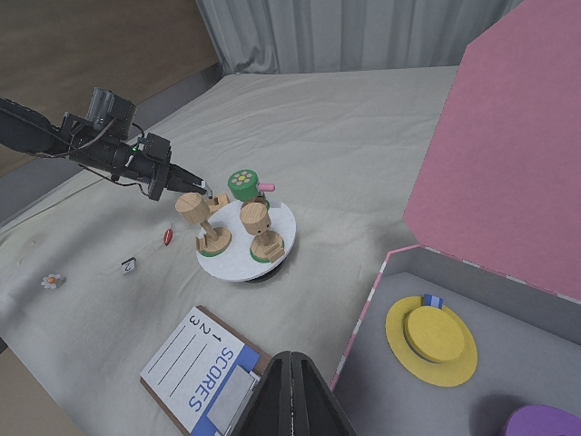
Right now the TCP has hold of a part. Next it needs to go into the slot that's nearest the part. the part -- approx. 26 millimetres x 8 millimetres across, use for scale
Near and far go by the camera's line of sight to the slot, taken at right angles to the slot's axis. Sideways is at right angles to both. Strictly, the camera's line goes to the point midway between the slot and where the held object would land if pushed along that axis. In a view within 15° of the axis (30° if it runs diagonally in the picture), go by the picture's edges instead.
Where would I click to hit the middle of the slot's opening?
[216, 201]
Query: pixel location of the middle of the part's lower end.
[211, 195]
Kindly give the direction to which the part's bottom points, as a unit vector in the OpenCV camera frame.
[0.21, 0.63, 0.75]
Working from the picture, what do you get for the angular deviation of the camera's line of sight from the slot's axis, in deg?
53.2°
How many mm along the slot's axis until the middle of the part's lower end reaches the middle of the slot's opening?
Unclear from this far: roughly 14 to 68 mm. A closer look would settle it.
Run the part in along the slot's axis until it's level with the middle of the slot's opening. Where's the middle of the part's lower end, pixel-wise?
[215, 202]
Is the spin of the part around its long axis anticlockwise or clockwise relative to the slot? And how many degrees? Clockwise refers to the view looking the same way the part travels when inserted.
Can't tell exactly from this view: probably between 12.0° clockwise and 23.0° anticlockwise. A closer look or another angle would help.
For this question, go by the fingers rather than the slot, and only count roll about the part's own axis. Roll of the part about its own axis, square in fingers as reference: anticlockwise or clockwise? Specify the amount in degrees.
Can't tell exactly from this view: somewhere between 9.0° clockwise and 25.0° anticlockwise. I'd look again from closer, or from another side.
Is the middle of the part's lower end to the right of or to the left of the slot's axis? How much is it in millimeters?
Hard to tell from this view: probably between 8 mm left and 2 mm right. A closer look or another angle would help.
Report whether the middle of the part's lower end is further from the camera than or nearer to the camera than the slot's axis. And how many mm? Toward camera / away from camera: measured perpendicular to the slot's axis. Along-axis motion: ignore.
Unclear from this view: somewhere between 13 mm nearer and 3 mm further. A closer look or another angle would help.
